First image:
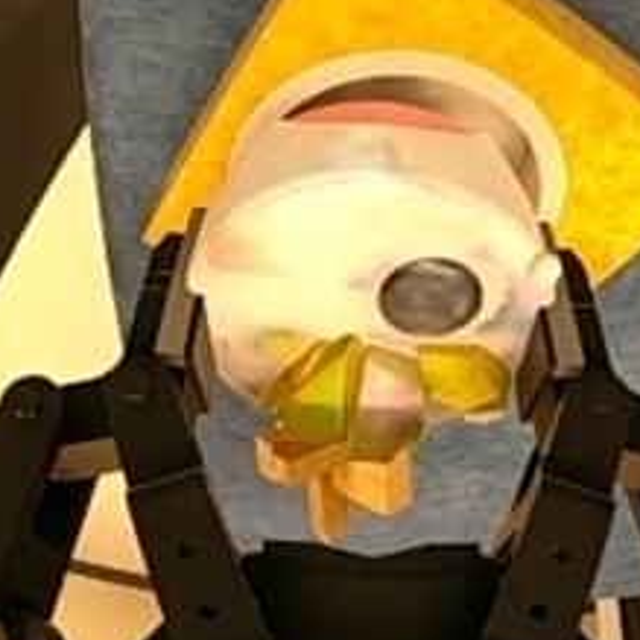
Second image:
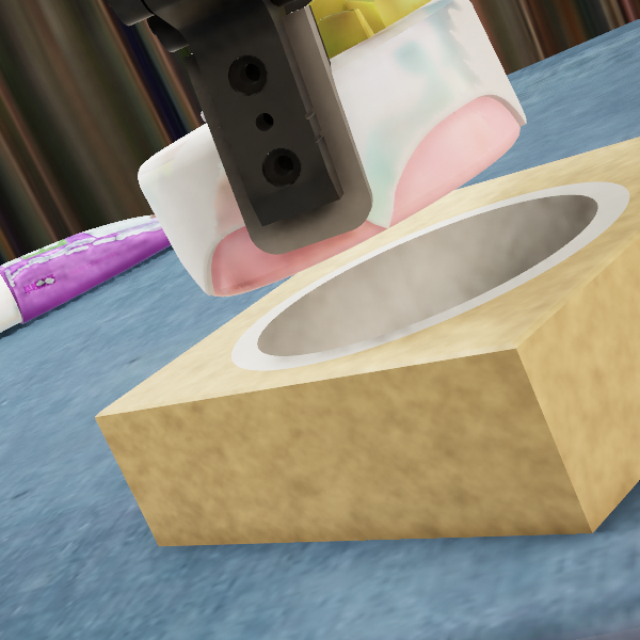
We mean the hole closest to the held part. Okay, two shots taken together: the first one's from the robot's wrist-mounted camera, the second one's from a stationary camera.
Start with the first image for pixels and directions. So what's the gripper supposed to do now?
Swing the held part's tail end 4° farther from the camera, pivoting on its leading end. Move the held part 6.0 mm right and 5.5 mm farther from the camera. Then slide it straight in.
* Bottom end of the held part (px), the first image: (370, 233)
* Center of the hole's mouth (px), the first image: (396, 202)
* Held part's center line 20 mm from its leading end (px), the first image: (370, 298)
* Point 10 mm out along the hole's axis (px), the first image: (396, 230)
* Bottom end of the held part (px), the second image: (360, 216)
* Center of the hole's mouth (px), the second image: (419, 273)
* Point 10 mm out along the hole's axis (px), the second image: (400, 228)
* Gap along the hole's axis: 16.6 mm
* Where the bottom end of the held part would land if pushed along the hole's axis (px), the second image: (393, 291)
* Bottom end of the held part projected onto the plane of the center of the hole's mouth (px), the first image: (371, 185)
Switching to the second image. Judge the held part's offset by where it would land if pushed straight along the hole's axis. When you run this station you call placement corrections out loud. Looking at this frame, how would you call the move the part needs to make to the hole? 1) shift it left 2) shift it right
2
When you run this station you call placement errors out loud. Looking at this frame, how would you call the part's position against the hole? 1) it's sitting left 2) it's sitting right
1
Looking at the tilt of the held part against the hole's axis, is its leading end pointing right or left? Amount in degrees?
4° right
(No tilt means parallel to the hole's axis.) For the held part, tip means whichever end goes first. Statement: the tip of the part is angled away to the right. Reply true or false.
true
